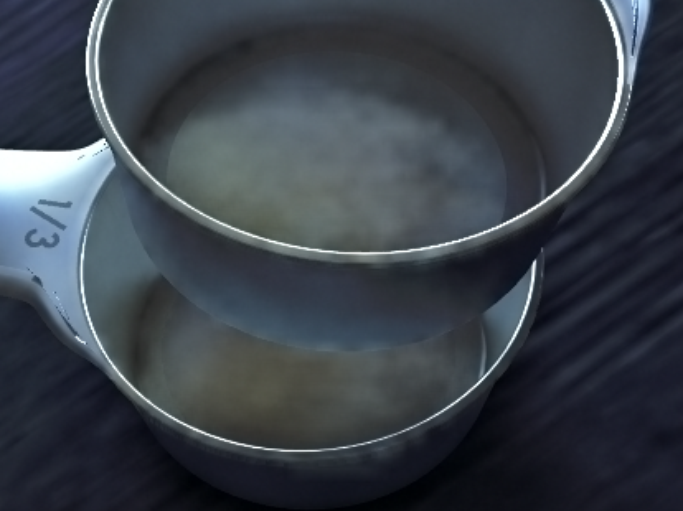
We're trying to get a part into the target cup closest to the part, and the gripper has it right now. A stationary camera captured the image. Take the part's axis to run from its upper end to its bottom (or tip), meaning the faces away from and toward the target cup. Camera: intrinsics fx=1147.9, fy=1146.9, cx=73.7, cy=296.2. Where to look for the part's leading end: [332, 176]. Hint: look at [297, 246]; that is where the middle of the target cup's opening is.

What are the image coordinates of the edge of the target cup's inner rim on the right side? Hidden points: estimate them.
[531, 233]
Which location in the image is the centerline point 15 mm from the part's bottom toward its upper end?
[342, 100]
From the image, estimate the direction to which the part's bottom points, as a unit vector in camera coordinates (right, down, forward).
[0.11, 0.53, 0.84]
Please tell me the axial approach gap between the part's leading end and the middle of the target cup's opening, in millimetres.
14.5
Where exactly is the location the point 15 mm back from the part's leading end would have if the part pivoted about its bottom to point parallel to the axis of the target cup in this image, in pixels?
[330, 101]
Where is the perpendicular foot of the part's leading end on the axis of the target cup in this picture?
[293, 185]
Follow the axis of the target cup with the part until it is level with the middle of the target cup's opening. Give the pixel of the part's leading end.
[333, 238]
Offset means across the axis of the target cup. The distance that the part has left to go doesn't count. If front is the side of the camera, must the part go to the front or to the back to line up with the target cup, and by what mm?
To the front, 1.0 mm.
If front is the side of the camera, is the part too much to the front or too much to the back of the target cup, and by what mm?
Too much to the back, 1.0 mm.
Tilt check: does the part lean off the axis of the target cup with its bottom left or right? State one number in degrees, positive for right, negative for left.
-5
